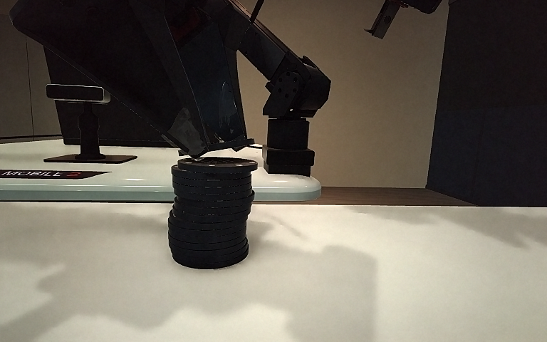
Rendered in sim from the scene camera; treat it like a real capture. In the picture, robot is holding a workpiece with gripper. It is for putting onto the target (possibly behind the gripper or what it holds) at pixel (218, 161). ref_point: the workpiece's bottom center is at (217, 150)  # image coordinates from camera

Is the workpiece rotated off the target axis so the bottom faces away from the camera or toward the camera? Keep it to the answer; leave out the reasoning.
toward

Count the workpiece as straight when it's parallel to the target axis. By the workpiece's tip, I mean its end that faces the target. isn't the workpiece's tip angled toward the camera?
yes

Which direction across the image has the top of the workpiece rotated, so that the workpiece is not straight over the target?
Left

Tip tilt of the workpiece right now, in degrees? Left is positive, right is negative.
-11°

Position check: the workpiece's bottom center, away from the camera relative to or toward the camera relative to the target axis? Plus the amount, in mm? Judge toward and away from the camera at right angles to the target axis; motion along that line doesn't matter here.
Can't tell exactly from this view: probably between 1.0 mm away and 18.0 mm away. I'd look again from closer, or from another side.

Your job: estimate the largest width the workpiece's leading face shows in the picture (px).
77 px

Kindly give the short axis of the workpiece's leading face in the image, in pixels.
1 px

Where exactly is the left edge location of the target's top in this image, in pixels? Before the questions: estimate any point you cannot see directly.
(177, 160)

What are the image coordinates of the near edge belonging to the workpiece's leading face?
(217, 149)

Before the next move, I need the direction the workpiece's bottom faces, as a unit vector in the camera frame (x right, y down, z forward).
[0.16, 0.98, 0.10]

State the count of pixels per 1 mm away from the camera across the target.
0.2

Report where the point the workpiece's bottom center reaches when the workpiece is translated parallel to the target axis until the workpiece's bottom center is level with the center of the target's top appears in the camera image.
(217, 159)

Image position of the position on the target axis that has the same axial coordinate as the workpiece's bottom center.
(218, 151)
